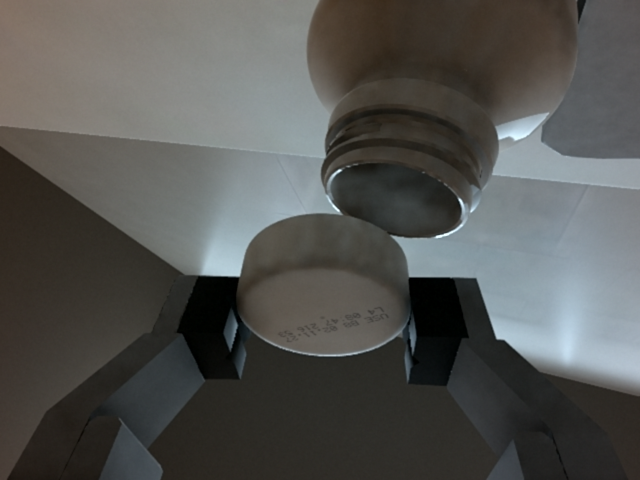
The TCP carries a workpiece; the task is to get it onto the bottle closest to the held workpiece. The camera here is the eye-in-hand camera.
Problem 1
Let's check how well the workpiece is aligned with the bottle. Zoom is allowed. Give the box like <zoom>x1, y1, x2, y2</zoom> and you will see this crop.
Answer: <zoom>200, 60, 530, 390</zoom>
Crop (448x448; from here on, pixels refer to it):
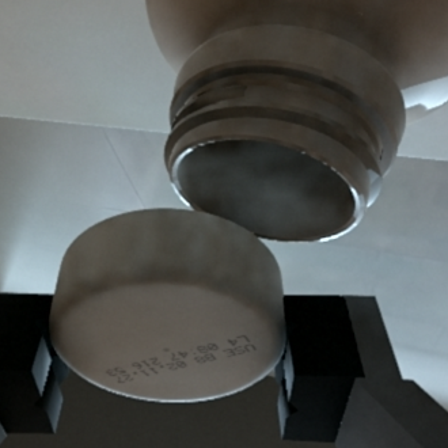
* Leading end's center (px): [169, 286]
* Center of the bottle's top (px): [261, 197]
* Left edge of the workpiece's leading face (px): [60, 272]
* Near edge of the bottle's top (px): [285, 141]
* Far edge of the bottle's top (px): [245, 236]
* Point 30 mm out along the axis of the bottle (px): [214, 370]
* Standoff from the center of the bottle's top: 16.1 mm
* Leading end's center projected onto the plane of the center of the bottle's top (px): [195, 208]
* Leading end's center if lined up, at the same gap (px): [238, 284]

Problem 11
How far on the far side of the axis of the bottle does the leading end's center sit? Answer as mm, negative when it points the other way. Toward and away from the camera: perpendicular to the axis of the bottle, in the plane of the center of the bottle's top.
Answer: 10.7

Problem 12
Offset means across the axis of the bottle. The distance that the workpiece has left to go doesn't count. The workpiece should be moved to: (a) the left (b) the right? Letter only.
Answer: b

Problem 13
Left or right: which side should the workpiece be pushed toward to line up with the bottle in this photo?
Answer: right

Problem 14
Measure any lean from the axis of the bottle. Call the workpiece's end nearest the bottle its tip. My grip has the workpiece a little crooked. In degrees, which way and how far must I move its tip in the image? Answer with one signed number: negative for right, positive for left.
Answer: -12°

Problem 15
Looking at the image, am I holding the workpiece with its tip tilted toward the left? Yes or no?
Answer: Yes

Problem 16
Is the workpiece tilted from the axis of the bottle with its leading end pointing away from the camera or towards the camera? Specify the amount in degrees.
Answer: 21° away
